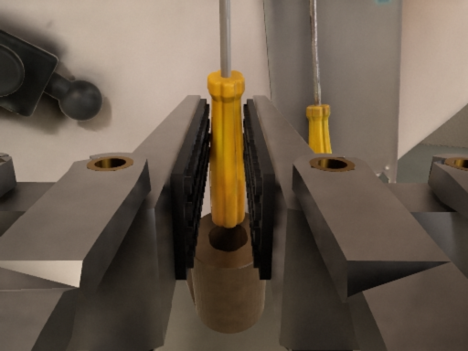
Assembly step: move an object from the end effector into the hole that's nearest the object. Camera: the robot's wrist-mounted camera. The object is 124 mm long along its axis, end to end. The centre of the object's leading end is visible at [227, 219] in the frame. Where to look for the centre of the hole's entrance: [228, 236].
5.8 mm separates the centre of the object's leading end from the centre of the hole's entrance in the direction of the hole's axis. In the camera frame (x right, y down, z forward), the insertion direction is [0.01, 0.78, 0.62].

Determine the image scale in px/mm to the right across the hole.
2.6

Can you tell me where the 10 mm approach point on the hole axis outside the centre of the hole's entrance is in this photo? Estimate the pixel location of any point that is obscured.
[227, 217]

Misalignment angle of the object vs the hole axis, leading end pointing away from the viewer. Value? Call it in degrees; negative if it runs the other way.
-1

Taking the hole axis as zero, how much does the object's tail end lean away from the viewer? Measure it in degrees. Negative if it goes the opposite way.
1

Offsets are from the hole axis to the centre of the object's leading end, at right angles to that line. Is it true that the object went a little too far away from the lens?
Yes

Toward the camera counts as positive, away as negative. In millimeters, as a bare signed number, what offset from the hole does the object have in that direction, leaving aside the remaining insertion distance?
-3.5

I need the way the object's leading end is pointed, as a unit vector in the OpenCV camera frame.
[0.00, 0.79, 0.62]

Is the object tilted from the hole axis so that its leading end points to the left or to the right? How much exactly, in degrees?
0 degrees

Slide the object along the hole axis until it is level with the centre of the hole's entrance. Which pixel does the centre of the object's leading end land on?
[228, 229]

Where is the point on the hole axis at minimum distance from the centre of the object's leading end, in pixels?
[227, 226]
